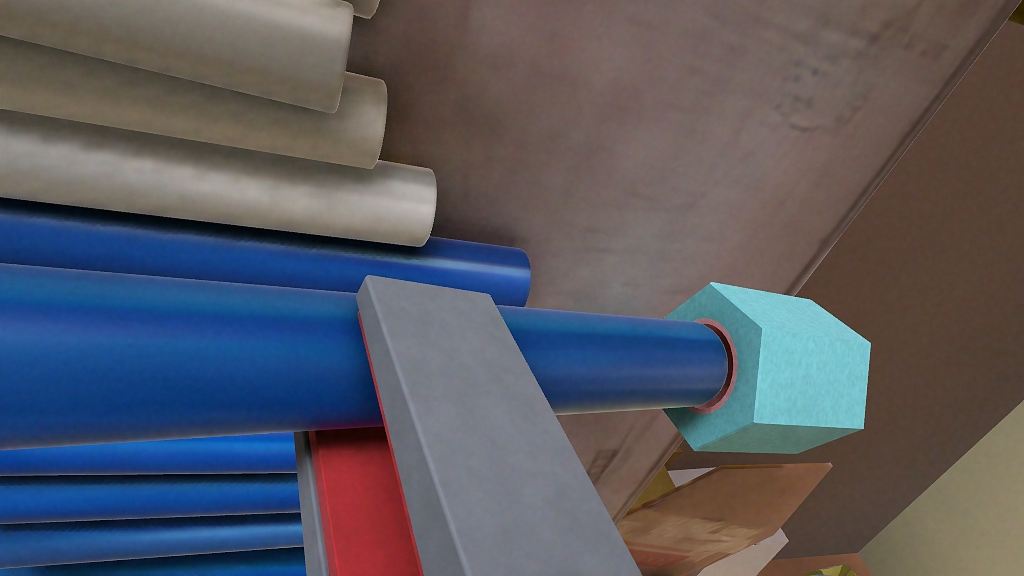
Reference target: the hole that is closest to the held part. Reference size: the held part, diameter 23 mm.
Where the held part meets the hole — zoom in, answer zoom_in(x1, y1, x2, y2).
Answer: zoom_in(440, 230, 770, 560)
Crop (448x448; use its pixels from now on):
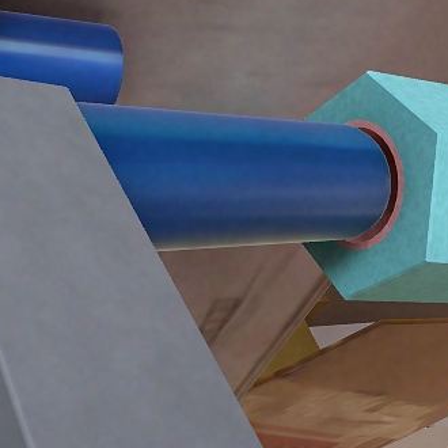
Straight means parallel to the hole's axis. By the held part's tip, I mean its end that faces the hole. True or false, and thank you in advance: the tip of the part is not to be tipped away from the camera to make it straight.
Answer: True
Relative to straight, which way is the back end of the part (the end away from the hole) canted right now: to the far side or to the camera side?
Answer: Camera side
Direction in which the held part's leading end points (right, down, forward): [0.78, 0.08, 0.63]
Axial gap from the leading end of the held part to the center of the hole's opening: 5.1 mm
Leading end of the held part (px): [341, 181]
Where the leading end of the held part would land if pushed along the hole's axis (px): [360, 183]
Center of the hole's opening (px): [354, 184]
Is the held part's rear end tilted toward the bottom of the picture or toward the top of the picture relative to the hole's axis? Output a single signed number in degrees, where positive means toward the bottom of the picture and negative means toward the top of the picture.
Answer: 3
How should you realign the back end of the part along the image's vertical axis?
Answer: Tilt it up
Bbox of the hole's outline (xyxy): [316, 127, 398, 242]
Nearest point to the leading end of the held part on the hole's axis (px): [335, 182]
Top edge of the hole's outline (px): [359, 126]
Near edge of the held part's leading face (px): [393, 185]
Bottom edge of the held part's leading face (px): [338, 239]
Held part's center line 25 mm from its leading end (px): [260, 180]
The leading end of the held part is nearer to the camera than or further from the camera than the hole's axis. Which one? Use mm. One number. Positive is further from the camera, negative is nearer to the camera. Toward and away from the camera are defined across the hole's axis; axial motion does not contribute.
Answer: -1.7
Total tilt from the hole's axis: 15°
